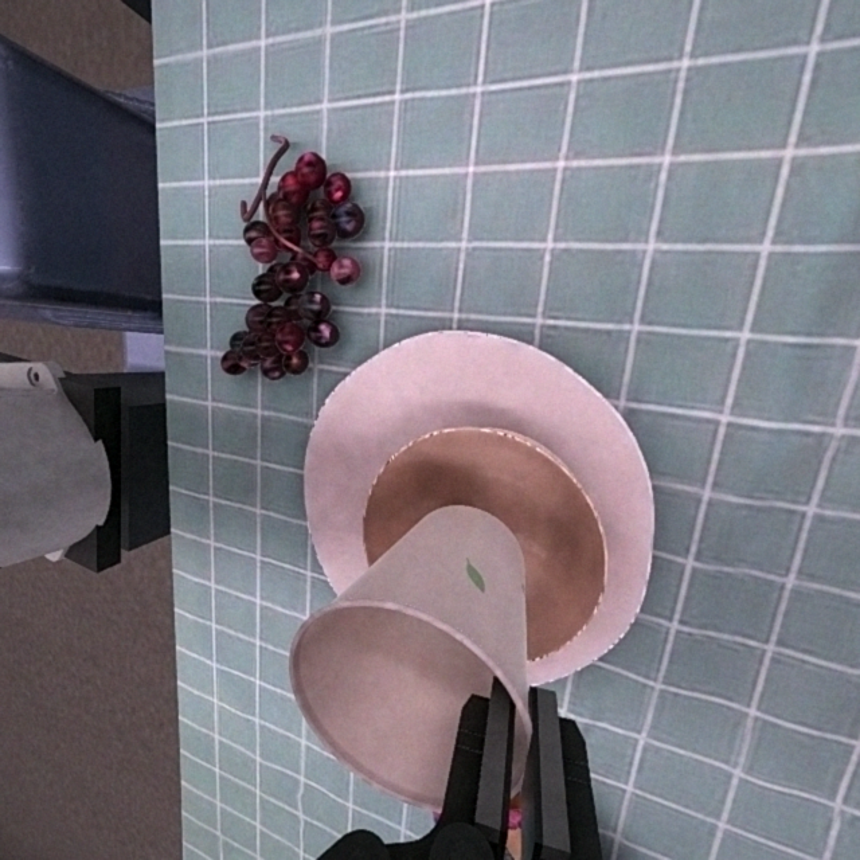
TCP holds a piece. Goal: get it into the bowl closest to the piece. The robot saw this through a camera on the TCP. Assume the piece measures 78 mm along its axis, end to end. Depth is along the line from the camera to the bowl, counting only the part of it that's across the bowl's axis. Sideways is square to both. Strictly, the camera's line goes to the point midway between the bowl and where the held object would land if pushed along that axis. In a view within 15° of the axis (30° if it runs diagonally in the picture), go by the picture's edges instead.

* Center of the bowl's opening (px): (472, 550)
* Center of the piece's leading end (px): (466, 555)
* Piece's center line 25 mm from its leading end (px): (451, 591)
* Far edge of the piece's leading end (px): (444, 593)
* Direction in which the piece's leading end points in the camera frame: [0.32, -0.29, 0.90]
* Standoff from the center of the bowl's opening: 7.0 mm
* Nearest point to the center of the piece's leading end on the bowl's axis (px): (468, 557)
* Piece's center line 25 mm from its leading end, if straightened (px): (450, 583)
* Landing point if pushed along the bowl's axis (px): (470, 548)
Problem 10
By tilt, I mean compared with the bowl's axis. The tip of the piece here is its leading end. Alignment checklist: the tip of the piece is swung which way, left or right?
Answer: left
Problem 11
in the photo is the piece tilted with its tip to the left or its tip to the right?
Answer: left
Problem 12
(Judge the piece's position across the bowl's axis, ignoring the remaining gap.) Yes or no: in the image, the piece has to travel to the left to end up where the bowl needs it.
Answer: No
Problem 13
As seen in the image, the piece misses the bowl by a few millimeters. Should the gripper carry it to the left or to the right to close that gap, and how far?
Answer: To the right, 1.1 mm
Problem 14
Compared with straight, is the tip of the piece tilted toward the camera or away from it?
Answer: The tip is tilted 6° toward the camera.
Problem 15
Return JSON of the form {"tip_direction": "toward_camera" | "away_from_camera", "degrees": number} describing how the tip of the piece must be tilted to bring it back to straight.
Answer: {"tip_direction": "away_from_camera", "degrees": 6}
